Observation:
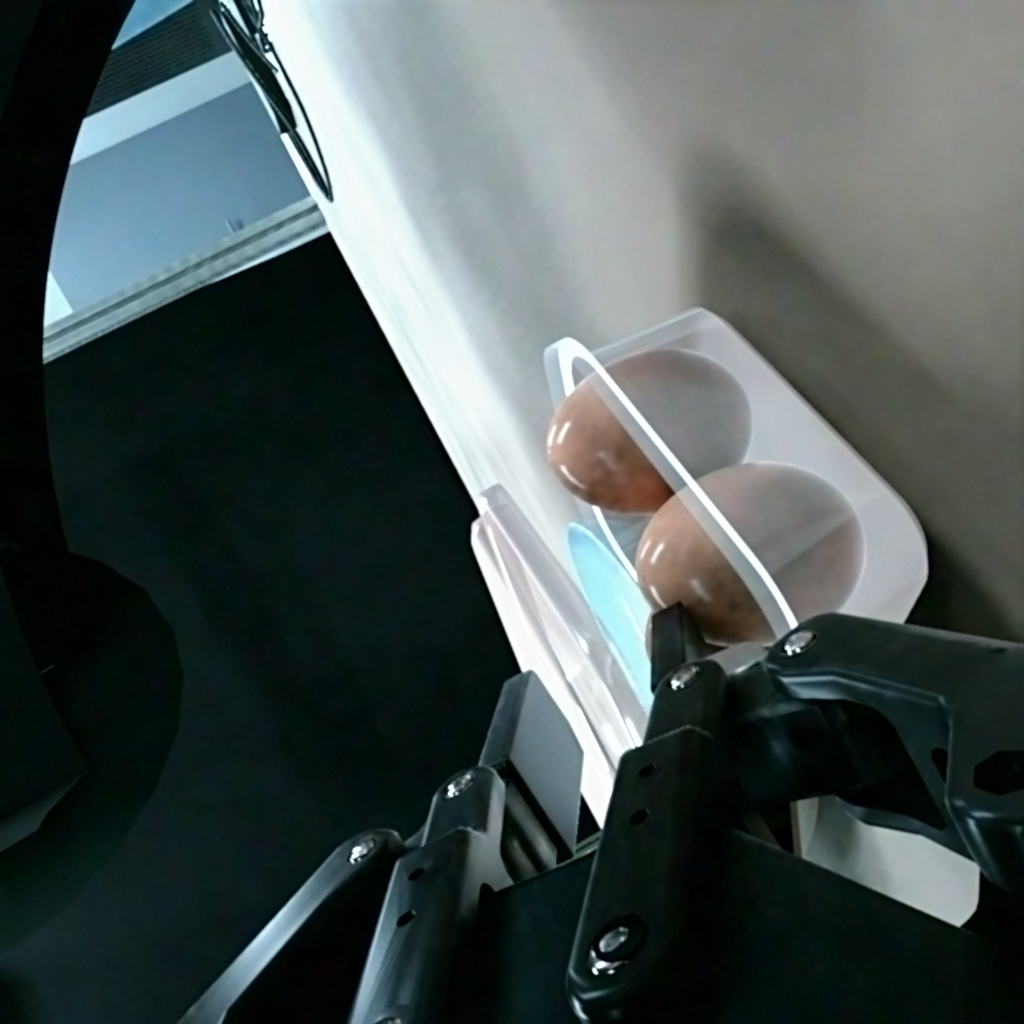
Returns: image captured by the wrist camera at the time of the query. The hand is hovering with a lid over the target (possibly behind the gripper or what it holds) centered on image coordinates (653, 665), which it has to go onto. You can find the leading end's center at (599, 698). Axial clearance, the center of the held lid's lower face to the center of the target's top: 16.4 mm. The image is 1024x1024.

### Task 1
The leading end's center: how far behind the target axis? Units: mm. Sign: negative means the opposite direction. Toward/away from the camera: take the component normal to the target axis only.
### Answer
0

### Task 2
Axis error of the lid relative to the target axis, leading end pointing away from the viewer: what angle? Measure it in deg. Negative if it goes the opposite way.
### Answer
+3

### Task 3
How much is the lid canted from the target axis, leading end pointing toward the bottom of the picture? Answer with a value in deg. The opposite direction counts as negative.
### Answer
+3

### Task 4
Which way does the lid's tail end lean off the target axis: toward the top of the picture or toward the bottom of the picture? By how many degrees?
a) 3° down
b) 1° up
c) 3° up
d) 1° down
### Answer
c
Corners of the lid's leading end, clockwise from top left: (481, 455), (661, 702), (735, 975), (568, 695)
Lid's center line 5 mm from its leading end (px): (582, 706)
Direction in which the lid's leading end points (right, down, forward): [0.90, -0.41, 0.13]
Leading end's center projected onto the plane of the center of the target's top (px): (654, 666)
